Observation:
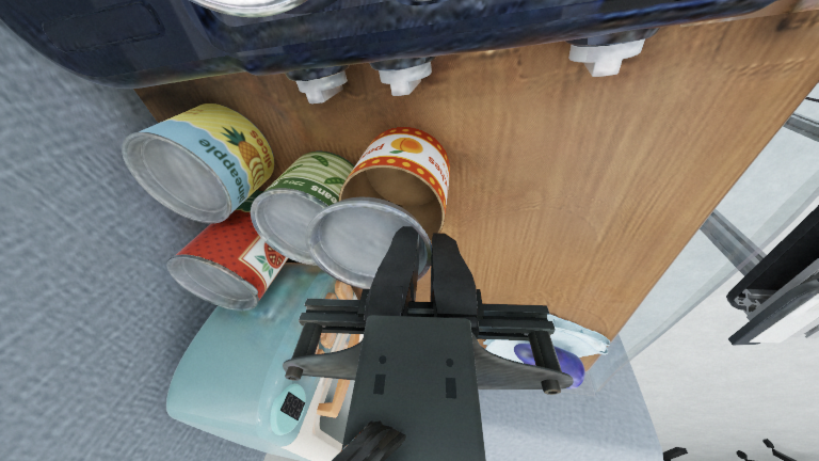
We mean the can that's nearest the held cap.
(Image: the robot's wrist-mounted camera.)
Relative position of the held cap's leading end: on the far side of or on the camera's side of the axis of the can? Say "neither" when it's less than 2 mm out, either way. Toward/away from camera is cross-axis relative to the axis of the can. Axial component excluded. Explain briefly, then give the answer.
Leading end at (372, 241), can at (390, 213)
Gap along the axis ≈ 24.2 mm
Pushed straight in, it lands at (383, 214)
Its miss has a component of 3.5 px away from the camera
Scale that way ≈ 1.23 px/mm
Offset = 3.5 / 1.23 = 2.8 mm
=> far side

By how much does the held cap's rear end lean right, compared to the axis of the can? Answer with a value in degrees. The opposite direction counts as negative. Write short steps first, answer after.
Leading end at (372, 241)
10 mm back along its center line: (368, 255)
If it were straight, that would be at (367, 254)
The difference has a component of 1.7 px right
At about 1.93 px/mm, that's 1.7 / 1.93 = 0.9 mm
Its rear end leans asin(0.9 / 10) = 5° that way, so its leading end points left
=> 5
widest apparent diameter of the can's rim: 104 px
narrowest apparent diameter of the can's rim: 79 px
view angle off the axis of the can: 41°
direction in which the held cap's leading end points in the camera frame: [0.09, -0.68, 0.73]
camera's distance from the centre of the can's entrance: 16.3 cm
